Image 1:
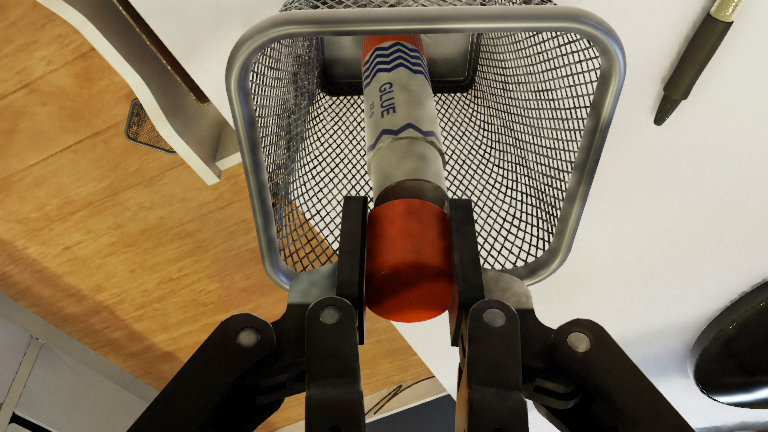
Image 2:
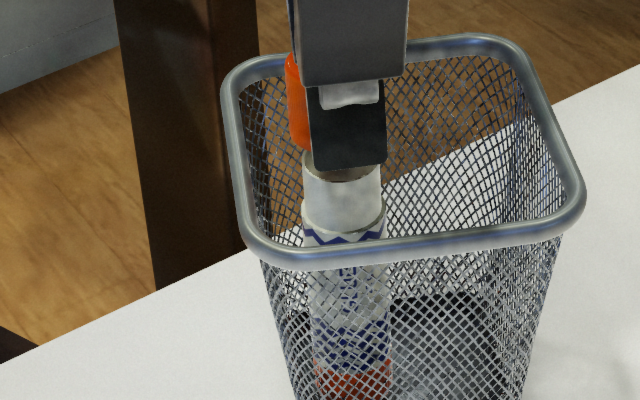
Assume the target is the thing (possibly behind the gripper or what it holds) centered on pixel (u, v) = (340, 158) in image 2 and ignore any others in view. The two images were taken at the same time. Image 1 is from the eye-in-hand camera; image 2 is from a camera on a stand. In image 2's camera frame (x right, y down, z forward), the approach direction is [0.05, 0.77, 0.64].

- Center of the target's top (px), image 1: (411, 207)
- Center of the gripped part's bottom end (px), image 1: (407, 231)
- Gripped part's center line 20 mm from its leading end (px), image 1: (408, 283)
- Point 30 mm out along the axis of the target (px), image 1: (420, 282)
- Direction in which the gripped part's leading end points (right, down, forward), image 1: [0.01, -0.70, 0.71]
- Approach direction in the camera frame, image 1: [-0.05, -0.70, 0.72]
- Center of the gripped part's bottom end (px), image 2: (335, 129)
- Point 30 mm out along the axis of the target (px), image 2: (335, 76)
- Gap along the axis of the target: 9 mm
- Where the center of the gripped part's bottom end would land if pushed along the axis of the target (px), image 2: (336, 154)
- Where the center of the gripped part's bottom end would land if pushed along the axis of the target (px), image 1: (405, 209)
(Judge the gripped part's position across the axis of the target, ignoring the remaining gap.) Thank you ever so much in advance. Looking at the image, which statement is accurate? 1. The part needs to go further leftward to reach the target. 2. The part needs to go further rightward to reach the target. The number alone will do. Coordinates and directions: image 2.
2
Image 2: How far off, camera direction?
2 mm too far from the camera.
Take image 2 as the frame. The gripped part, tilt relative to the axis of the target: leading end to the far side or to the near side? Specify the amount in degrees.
Near side, 3°
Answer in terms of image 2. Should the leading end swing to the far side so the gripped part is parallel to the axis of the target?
Yes
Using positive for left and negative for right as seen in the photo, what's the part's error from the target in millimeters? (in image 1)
+2 mm
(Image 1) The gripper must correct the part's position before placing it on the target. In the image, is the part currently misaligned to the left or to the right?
To the left
